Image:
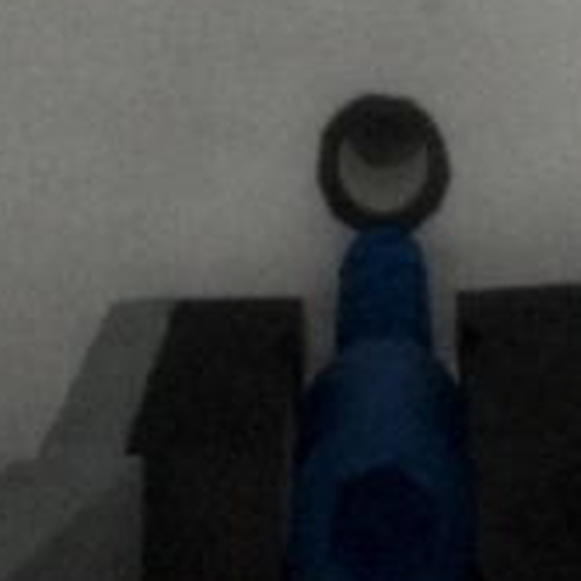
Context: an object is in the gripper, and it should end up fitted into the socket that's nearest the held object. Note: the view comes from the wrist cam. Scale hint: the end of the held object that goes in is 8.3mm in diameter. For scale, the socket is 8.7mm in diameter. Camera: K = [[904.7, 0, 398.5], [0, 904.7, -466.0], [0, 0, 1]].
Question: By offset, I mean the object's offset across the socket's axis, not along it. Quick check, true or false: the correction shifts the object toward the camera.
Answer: True
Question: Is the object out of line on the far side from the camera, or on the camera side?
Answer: On the far side from the camera, 8.5 mm.
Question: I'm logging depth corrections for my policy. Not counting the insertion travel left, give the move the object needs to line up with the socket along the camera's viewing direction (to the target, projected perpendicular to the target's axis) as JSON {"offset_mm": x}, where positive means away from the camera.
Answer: {"offset_mm": -8.5}
